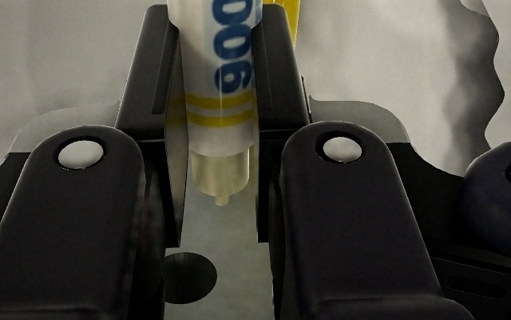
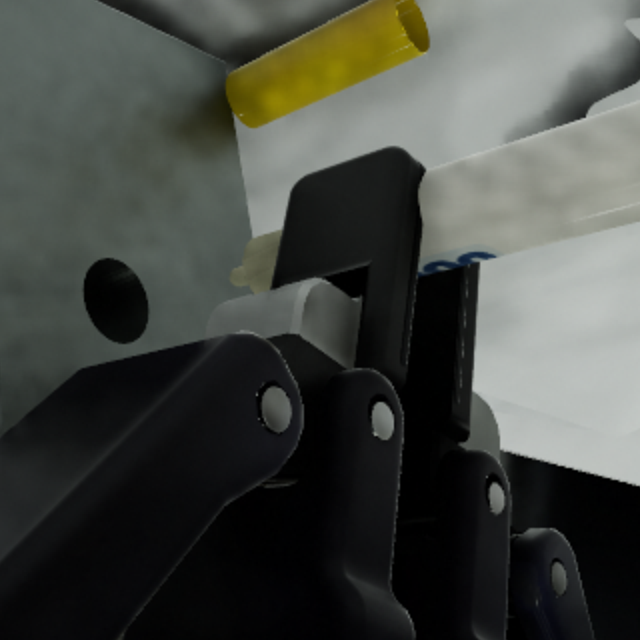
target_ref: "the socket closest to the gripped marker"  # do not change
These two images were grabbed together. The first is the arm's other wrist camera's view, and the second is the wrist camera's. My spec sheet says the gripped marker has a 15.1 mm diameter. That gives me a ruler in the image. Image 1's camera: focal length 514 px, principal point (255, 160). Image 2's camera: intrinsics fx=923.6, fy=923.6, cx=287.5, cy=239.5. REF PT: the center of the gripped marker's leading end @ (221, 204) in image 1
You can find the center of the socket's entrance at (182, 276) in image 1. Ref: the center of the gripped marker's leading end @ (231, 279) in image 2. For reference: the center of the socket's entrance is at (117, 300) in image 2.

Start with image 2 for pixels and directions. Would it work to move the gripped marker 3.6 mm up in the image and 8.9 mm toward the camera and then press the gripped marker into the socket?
No. Tilt the gripped marker's tail end 3 deg up in the image and 5 deg away from the camera, pivoting on its leading end. Then make that move, and guide it straight in.
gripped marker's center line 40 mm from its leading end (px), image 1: (216, 32)
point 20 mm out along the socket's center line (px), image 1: (178, 209)
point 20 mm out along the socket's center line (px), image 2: (201, 268)
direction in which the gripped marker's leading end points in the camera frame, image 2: [-0.77, 0.24, 0.59]
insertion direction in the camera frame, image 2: [-0.80, 0.30, 0.52]
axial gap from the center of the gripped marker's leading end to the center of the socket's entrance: 18.7 mm
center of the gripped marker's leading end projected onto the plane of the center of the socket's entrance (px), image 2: (154, 307)
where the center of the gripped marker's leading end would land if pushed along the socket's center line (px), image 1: (221, 265)
